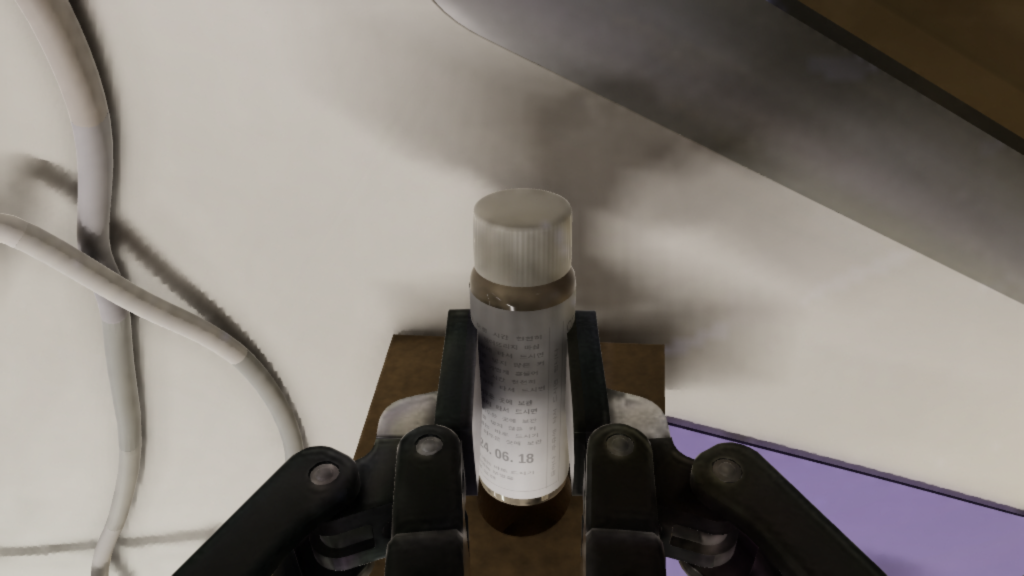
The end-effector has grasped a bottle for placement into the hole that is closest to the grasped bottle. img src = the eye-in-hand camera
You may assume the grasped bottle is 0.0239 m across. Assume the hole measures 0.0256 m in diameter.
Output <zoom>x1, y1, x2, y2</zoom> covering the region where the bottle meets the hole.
<zoom>300, 166, 710, 576</zoom>
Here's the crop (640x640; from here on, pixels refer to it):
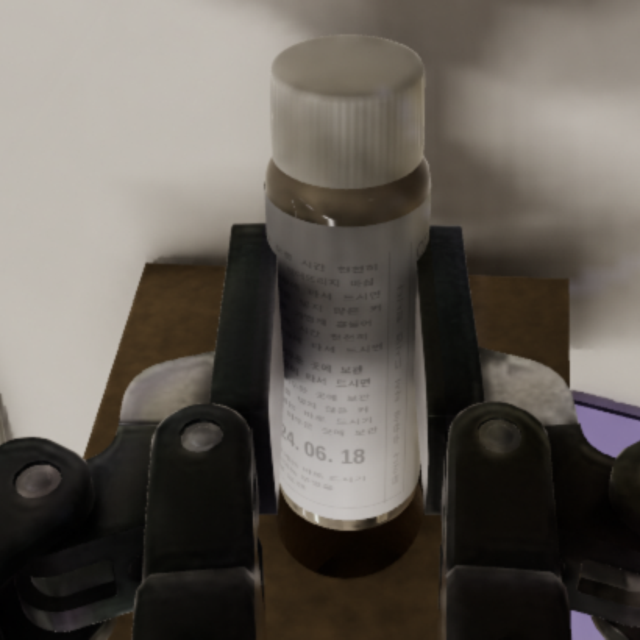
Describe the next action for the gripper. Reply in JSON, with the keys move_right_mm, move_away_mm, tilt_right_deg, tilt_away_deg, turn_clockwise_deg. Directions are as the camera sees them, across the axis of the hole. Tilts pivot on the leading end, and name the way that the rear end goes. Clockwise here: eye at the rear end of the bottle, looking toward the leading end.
{"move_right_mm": -0.7, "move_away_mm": -1.8, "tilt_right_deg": -7, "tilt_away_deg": -14, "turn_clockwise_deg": 0}
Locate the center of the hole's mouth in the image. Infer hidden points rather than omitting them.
[348, 507]
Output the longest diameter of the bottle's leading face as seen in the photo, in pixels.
137
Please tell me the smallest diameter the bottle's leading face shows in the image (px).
100
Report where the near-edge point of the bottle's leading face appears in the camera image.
[360, 535]
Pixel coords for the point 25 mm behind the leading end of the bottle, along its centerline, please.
[348, 367]
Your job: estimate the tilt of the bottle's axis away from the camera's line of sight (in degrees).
45.0
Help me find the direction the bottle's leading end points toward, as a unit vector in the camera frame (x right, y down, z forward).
[0.01, 0.86, 0.51]
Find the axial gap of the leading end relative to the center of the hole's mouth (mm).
5.0
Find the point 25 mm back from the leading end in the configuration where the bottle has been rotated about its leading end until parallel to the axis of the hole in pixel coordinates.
[333, 399]
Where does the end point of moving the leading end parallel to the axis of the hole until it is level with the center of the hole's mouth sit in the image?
[351, 497]
